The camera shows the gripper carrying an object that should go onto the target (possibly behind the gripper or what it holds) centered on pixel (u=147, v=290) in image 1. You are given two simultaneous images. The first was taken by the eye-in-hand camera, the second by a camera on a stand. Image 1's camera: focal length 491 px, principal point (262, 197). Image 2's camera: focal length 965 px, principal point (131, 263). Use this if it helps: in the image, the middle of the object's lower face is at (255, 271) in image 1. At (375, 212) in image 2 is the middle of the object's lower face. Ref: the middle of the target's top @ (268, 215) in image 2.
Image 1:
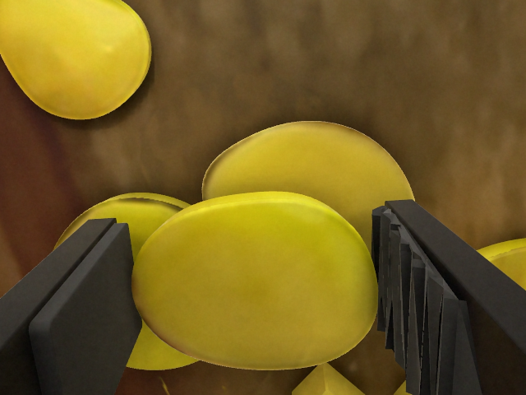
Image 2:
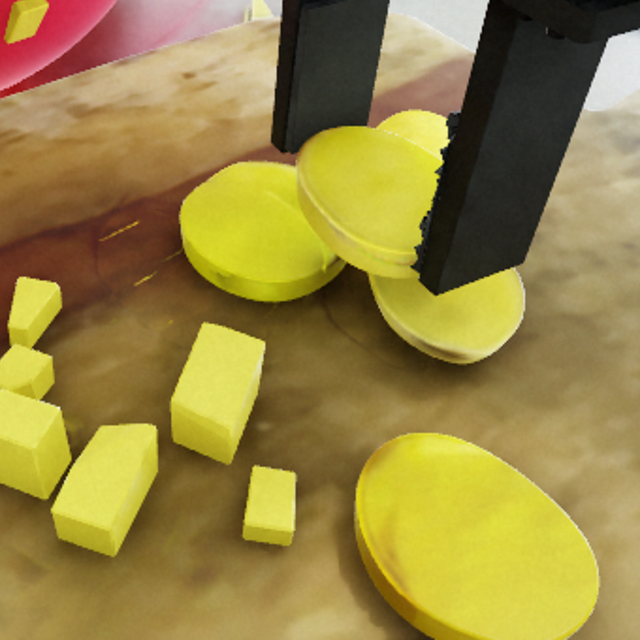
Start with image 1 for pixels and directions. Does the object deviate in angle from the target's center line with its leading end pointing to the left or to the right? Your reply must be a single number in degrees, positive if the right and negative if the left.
1

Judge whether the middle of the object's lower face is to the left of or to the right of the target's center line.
right

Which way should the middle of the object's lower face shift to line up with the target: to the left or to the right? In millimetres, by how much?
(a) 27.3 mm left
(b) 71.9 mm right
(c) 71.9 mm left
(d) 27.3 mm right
a

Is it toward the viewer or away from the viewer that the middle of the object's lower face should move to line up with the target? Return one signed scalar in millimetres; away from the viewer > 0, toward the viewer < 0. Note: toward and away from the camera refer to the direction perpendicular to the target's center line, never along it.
21.1
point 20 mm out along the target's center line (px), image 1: (133, 326)
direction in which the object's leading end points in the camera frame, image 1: [-0.03, -0.28, 0.96]
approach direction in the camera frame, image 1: [-0.04, -0.28, 0.96]
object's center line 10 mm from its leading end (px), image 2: (381, 183)
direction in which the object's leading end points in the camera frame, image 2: [0.01, 0.75, 0.66]
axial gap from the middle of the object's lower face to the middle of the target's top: 20.0 mm
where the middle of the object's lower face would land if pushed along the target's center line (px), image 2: (364, 266)
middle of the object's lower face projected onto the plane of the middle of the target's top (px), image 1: (253, 242)
